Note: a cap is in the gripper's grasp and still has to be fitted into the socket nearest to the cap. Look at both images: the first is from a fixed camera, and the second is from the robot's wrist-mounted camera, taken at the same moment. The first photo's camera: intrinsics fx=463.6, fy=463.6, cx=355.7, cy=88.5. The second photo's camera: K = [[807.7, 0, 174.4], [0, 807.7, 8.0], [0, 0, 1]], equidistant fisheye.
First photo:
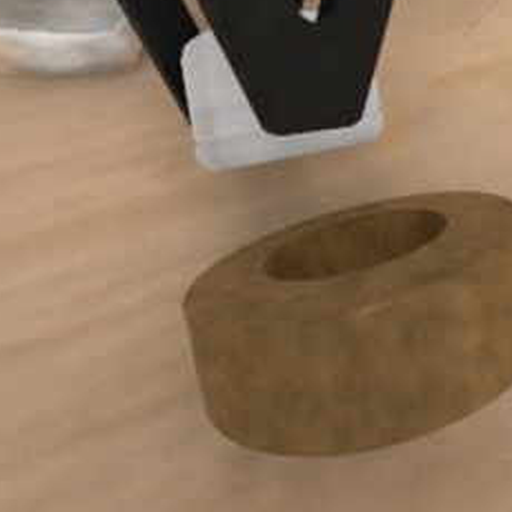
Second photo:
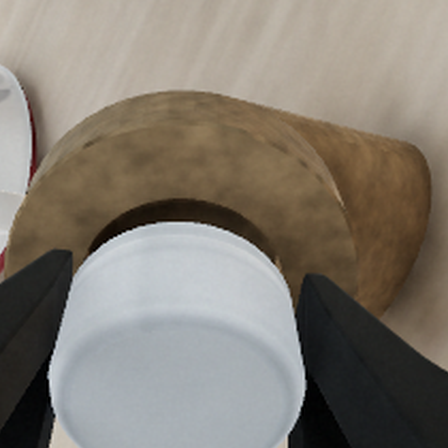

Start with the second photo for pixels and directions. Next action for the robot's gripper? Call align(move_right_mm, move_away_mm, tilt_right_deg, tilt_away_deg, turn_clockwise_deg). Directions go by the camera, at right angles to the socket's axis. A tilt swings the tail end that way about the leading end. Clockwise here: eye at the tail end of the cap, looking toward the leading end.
align(0.3, 8.0, 0, -4, 0)
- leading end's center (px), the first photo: (295, 154)
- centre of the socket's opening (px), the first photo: (354, 239)
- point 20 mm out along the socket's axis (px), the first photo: (329, 134)
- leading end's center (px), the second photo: (179, 307)
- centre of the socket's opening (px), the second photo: (181, 289)
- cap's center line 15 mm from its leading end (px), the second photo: (177, 374)
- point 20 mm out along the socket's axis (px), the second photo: (179, 358)
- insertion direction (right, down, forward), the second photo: [0.02, -0.20, 0.98]
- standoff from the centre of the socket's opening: 18.1 mm
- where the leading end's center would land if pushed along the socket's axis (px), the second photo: (181, 248)
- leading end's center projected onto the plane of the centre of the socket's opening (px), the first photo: (319, 256)
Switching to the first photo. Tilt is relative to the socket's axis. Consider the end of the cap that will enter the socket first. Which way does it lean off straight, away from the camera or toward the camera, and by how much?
Toward the camera, 2°
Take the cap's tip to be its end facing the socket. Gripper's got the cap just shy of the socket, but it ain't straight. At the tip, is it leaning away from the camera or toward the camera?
Toward
